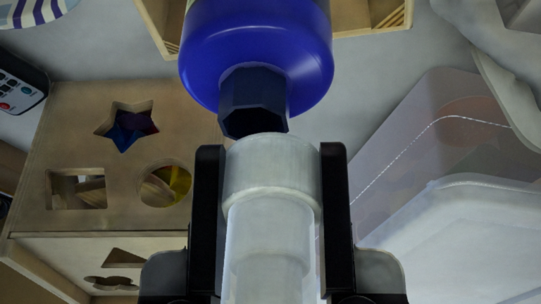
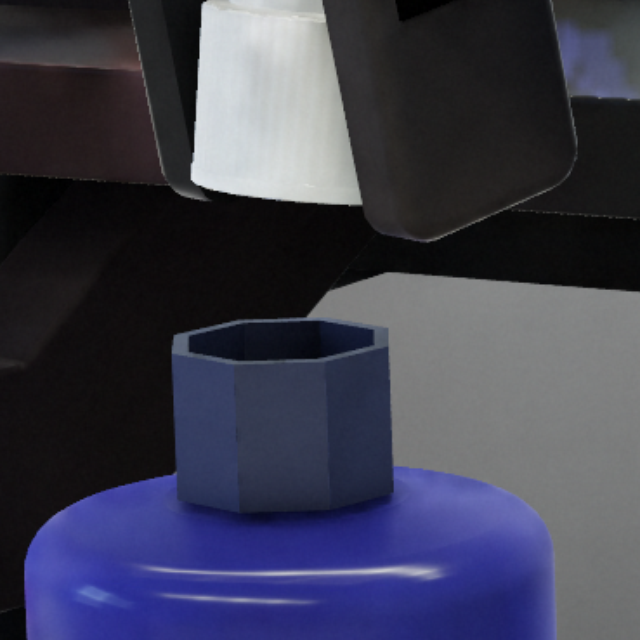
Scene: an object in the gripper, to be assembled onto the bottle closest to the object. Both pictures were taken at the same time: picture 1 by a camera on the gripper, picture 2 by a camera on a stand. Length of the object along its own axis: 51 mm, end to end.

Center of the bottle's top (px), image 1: [253, 125]
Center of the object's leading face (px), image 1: [272, 163]
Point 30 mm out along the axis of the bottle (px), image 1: [249, 216]
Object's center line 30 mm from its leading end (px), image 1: [269, 262]
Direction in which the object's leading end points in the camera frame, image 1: [0.02, -0.78, 0.62]
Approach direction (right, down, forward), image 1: [0.02, -0.84, 0.53]
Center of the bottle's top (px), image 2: [281, 340]
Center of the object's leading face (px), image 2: [337, 187]
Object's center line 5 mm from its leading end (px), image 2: [340, 135]
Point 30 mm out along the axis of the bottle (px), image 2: [270, 30]
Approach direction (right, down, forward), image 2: [0.04, 0.98, 0.17]
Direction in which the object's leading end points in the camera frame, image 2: [-0.05, 0.99, 0.10]
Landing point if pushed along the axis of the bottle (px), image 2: [342, 344]
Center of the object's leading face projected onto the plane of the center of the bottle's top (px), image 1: [273, 120]
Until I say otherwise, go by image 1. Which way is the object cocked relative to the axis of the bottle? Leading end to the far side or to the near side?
Far side
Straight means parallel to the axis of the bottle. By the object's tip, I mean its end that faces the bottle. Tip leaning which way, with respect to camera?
Away from the camera.
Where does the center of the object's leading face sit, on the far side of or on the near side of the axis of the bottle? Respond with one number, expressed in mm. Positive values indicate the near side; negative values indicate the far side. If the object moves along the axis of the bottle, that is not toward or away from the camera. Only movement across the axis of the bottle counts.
+3.2
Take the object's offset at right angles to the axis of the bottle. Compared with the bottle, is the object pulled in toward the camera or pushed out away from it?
Pulled in
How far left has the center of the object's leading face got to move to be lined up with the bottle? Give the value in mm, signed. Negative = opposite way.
+5.8
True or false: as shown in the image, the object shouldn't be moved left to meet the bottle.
False
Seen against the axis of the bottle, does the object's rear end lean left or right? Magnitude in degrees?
Left, 1 degree
